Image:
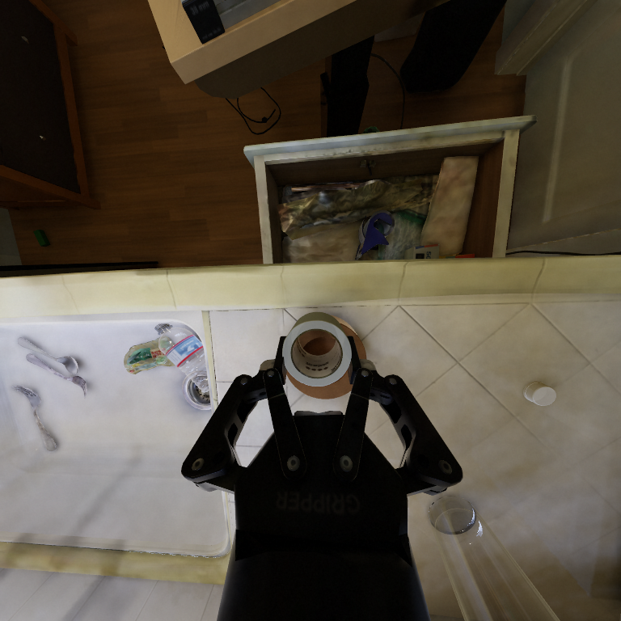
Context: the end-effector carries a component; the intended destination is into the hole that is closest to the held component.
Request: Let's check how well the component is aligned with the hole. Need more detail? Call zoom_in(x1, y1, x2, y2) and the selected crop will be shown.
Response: zoom_in(250, 270, 400, 420)
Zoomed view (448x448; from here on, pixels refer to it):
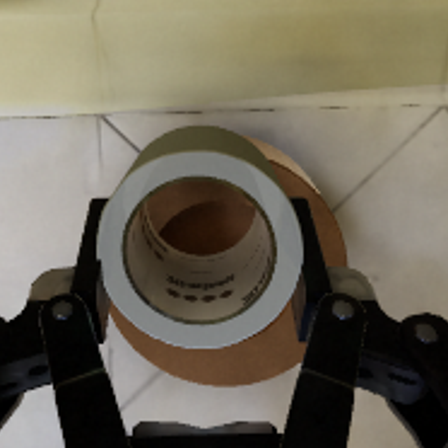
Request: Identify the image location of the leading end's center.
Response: [201, 203]
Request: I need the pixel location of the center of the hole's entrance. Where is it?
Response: [221, 272]
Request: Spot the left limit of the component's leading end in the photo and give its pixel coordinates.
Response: [122, 200]
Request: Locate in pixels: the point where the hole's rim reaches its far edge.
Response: [219, 343]
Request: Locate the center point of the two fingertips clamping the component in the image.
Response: [198, 208]
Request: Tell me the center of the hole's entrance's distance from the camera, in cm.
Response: 21.9 cm
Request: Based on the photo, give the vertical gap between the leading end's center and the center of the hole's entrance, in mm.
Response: 12.0 mm
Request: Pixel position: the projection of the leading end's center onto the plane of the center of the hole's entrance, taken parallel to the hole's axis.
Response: [202, 193]
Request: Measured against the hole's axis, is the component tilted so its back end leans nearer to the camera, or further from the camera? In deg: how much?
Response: nearer, 0.7 deg
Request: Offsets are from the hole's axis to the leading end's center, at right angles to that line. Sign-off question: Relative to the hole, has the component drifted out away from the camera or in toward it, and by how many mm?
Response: In toward the camera, 31.4 mm
